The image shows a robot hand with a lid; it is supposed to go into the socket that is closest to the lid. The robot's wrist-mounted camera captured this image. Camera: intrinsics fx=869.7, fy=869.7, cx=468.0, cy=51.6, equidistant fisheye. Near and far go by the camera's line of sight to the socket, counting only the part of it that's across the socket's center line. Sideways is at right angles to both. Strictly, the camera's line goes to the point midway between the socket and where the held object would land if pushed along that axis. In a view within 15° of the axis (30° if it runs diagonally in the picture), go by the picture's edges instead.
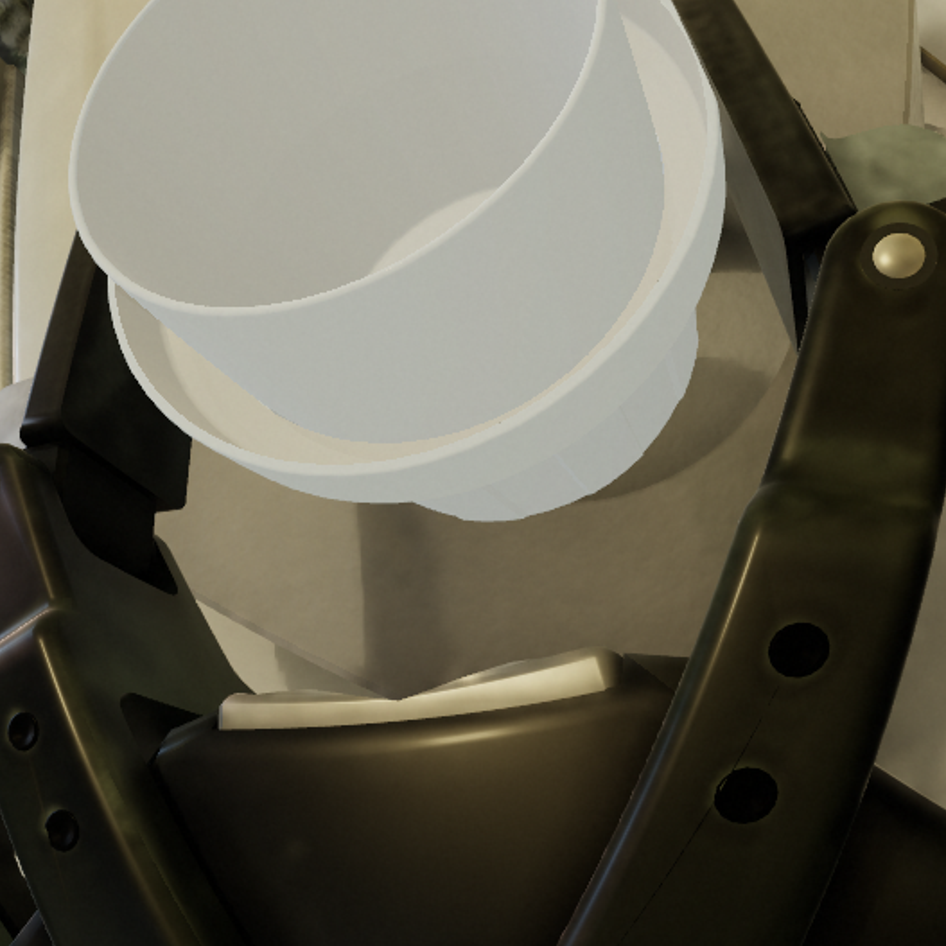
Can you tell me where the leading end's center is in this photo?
(506, 337)
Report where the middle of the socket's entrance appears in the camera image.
(585, 294)
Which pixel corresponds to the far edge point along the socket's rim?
(483, 177)
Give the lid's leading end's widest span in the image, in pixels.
380 px
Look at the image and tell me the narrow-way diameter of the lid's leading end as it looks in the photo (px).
326 px
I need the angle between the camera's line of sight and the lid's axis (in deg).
31°
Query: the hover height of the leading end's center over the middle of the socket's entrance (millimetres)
5.5 mm
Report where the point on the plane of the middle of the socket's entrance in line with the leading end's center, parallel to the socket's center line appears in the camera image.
(520, 351)
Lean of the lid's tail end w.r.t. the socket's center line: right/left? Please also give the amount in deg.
Right, 4°
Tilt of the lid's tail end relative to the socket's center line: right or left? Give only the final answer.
Right
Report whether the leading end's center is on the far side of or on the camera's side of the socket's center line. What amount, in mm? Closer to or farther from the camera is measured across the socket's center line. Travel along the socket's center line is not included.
Camera's side, 0.8 mm
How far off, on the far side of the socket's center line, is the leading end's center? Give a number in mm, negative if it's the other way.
-0.8
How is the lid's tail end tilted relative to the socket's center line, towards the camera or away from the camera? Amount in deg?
Towards, 4°
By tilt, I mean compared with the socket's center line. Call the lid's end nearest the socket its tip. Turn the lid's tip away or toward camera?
toward
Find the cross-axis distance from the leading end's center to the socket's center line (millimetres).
13.6 mm
